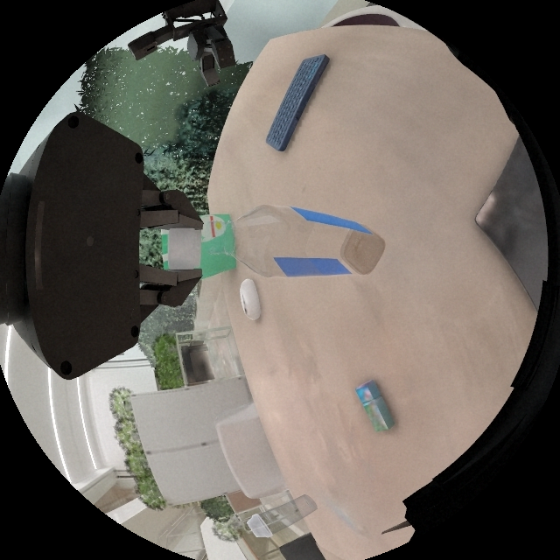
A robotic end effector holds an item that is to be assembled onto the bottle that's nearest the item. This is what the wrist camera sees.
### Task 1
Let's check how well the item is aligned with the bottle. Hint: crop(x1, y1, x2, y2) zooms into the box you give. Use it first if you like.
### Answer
crop(130, 200, 230, 300)
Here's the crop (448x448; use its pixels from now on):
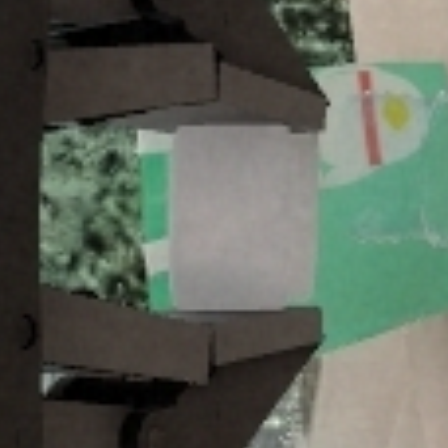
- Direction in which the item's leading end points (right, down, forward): [0.88, -0.03, 0.48]
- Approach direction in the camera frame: [0.85, -0.04, 0.53]
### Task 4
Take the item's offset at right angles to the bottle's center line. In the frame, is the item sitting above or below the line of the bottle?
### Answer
Below
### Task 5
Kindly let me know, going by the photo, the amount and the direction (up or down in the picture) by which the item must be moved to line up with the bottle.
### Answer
Up, 9.1 mm
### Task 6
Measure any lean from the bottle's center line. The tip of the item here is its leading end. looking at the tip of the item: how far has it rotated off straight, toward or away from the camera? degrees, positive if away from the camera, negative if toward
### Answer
-4°
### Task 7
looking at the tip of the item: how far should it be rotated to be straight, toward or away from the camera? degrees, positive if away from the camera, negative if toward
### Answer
+4°
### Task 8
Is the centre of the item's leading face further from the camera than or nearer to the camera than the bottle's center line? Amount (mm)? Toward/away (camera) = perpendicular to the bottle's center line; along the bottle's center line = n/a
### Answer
Unclear from this view: somewhere between 1.0 mm nearer and 13.0 mm further. A closer look or another angle would help.
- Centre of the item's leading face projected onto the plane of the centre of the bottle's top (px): (352, 217)
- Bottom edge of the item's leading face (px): (308, 299)
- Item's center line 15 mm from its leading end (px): (225, 217)
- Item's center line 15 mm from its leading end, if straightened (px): (226, 217)
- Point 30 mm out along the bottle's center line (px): (187, 163)
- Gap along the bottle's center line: 7.9 mm
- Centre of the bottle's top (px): (357, 165)
